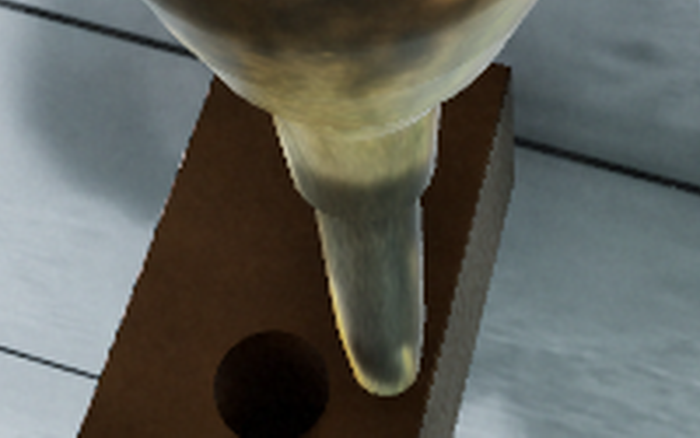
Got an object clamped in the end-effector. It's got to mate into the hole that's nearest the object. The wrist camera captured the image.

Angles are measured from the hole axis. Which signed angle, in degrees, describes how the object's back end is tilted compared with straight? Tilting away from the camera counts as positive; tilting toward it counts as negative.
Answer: +6.0°
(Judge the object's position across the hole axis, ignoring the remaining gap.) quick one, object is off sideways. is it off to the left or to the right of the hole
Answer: to the right
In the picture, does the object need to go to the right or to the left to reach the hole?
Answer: It needs to go to the left.
